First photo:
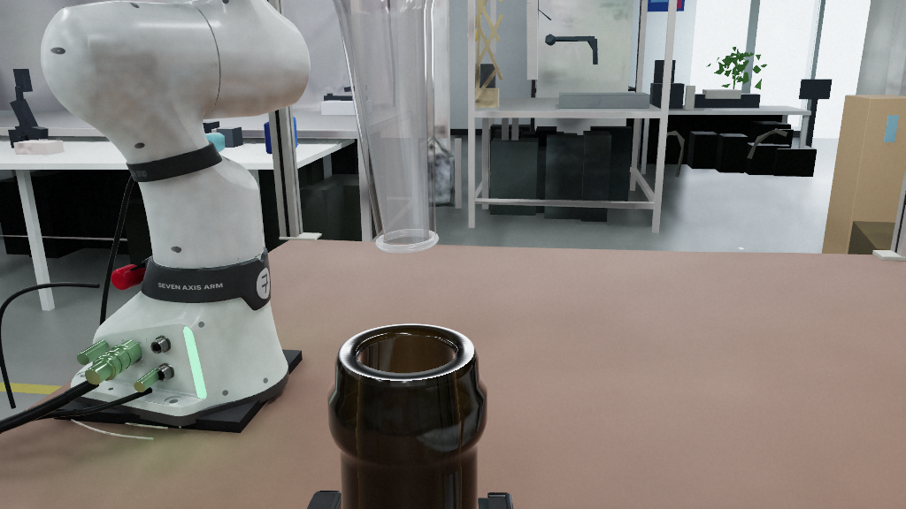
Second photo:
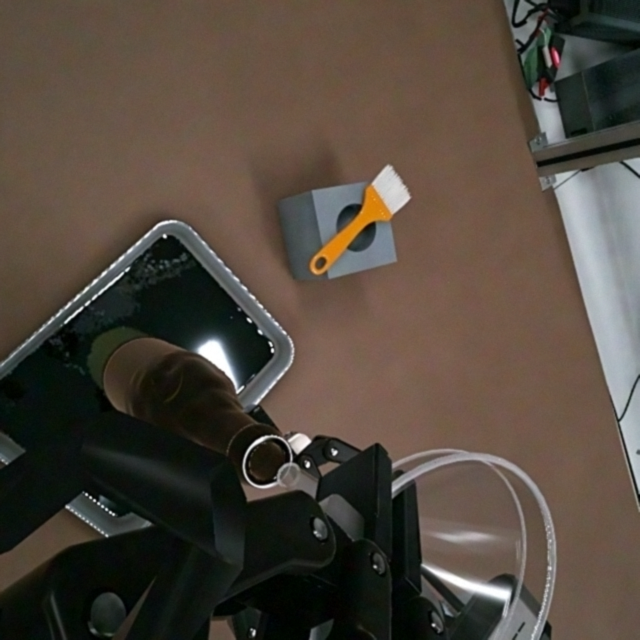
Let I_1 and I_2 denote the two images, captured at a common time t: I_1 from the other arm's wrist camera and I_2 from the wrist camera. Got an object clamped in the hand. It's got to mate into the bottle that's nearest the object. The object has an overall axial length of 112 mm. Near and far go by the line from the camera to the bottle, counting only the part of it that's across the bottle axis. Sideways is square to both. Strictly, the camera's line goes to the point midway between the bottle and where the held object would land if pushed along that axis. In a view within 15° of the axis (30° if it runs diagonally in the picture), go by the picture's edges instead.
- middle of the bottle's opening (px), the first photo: (407, 350)
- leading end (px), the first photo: (407, 244)
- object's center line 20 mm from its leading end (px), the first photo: (397, 141)
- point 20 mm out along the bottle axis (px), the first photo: (404, 255)
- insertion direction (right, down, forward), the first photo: [0.01, 0.96, 0.28]
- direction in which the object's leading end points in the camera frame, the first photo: [0.07, 0.95, 0.31]
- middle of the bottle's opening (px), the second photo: (267, 461)
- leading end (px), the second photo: (288, 474)
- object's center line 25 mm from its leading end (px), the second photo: (311, 496)
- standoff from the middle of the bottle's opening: 22.3 mm
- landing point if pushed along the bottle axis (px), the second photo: (269, 461)
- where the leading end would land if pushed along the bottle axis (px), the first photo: (410, 350)
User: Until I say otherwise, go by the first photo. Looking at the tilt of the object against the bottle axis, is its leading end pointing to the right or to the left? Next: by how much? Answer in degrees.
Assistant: right, 4 degrees
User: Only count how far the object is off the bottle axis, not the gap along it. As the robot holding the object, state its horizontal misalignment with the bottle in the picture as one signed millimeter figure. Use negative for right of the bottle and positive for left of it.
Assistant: -0.7 mm
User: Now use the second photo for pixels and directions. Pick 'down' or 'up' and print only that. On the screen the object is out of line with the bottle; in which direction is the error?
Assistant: up
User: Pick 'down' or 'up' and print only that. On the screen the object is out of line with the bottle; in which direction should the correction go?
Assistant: down
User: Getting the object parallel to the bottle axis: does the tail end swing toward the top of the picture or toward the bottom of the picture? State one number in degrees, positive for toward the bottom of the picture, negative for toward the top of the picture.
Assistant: -4
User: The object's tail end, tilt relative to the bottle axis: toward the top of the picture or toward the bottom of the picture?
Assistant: down
